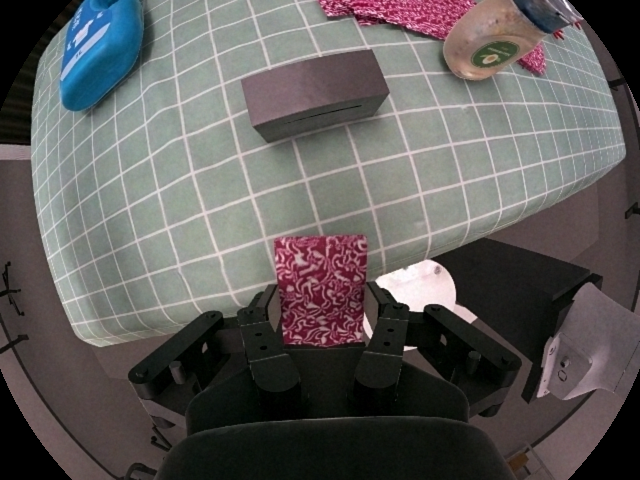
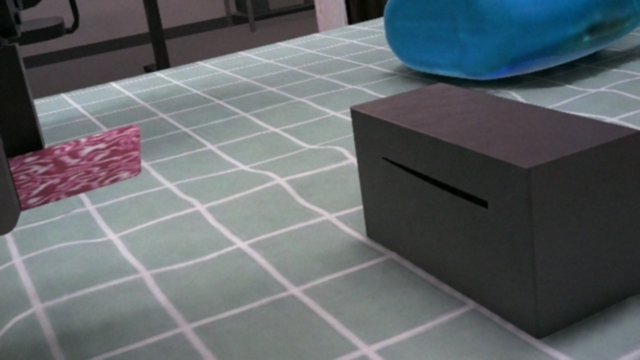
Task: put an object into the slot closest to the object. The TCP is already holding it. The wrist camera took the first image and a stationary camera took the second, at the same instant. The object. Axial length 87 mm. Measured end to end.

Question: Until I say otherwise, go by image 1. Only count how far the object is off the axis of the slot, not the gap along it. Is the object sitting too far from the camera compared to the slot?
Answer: No
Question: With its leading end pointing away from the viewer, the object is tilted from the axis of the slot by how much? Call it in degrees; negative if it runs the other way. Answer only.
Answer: -4
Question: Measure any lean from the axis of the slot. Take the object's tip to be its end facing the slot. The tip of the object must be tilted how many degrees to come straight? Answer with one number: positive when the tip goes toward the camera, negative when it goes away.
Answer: -4°
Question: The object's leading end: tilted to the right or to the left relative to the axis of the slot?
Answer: right
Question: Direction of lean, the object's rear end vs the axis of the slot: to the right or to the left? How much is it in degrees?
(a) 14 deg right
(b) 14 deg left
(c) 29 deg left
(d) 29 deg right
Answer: b
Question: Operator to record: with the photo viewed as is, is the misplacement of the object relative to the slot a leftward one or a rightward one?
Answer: Leftward
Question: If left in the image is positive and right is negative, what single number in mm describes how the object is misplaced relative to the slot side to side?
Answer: +23 mm
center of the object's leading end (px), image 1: (320, 235)
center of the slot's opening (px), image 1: (323, 113)
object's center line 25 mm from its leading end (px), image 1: (321, 274)
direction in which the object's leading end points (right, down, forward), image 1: [-0.03, -0.97, -0.25]
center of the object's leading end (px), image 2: (140, 146)
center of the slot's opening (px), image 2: (429, 180)
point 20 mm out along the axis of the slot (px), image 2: (374, 198)
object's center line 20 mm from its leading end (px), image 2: (71, 165)
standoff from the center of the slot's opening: 0.080 m
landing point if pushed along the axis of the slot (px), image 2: (379, 84)
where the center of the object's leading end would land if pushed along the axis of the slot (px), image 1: (284, 109)
